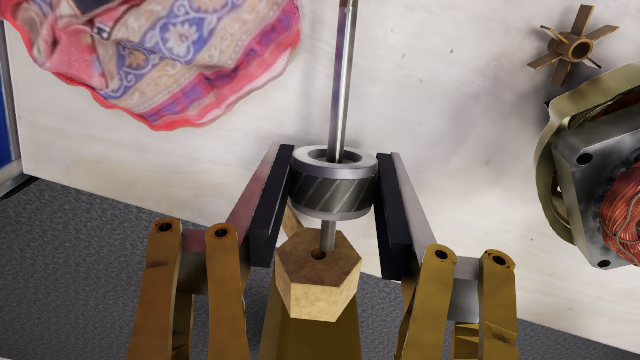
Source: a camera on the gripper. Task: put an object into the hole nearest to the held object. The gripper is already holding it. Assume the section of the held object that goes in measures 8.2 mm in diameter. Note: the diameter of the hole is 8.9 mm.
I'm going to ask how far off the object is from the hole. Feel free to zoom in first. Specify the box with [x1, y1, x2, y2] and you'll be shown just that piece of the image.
[280, 190, 380, 290]
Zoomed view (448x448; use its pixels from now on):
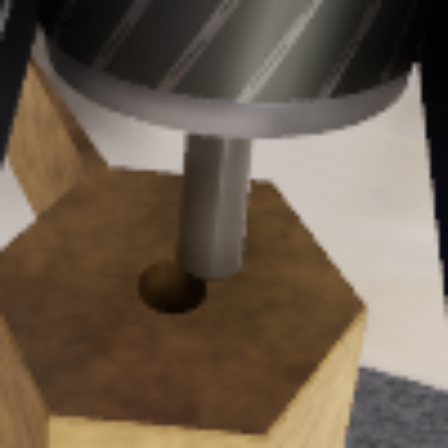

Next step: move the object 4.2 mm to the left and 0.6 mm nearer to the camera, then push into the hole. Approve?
Not yet. Tilt the object's tail end 14° nearer to the camera, pivoting on its leading end. Then make that move, and slide it straight in.

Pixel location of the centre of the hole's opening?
[172, 287]

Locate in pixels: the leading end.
[207, 265]

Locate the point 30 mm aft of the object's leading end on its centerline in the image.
[227, 44]

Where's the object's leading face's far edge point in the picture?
[209, 248]

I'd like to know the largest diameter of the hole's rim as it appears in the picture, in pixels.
71 px

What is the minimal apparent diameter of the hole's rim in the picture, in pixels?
53 px

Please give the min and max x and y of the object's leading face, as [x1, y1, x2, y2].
[174, 247, 240, 283]

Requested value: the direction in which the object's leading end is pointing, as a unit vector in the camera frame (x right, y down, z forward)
[-0.07, 0.94, 0.34]

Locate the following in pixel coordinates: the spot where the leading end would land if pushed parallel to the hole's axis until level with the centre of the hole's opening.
[205, 286]

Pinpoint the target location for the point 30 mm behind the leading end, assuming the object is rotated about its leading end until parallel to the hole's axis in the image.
[225, 77]

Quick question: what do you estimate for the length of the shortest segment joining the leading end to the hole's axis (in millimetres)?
4.3 mm
